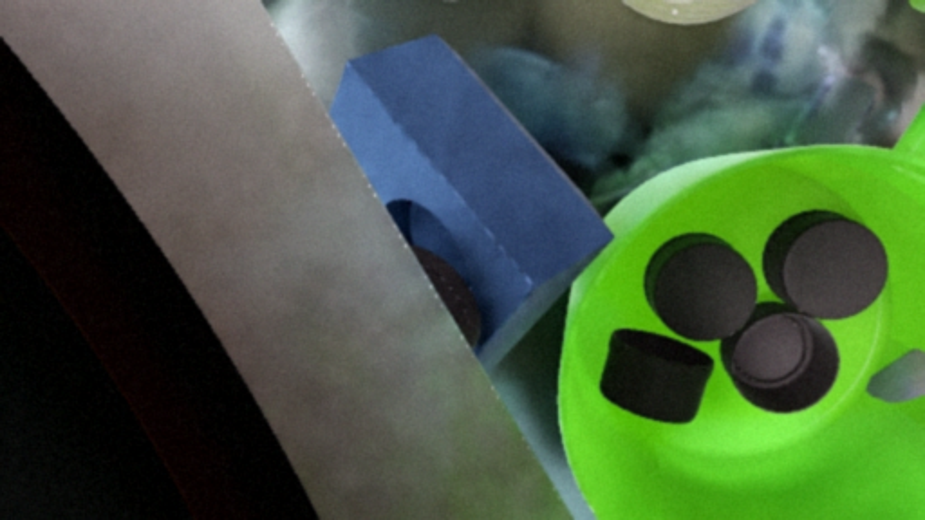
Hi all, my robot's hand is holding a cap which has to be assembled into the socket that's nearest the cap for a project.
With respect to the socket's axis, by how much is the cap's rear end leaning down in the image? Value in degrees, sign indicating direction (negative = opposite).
11
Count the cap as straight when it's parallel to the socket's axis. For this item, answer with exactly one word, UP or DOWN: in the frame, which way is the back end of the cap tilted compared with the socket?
DOWN
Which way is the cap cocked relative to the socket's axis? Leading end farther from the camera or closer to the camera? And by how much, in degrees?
Farther, 10 degrees
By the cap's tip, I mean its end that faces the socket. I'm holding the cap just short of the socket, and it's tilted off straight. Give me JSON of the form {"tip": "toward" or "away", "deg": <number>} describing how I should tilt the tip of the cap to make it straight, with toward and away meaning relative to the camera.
{"tip": "toward", "deg": 10}
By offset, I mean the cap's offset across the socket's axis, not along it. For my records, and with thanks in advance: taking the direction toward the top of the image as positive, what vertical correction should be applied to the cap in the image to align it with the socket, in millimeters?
+8.2 mm
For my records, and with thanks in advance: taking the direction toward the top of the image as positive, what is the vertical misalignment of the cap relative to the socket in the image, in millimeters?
-8.2 mm
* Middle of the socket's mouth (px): (420, 264)
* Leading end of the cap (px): (420, 303)
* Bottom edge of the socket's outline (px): (454, 325)
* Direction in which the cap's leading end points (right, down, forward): [0.50, -0.50, 0.71]
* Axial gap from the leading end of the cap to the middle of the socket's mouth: 0.63 cm
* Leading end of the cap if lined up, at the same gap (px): (401, 274)
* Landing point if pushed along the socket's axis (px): (439, 292)
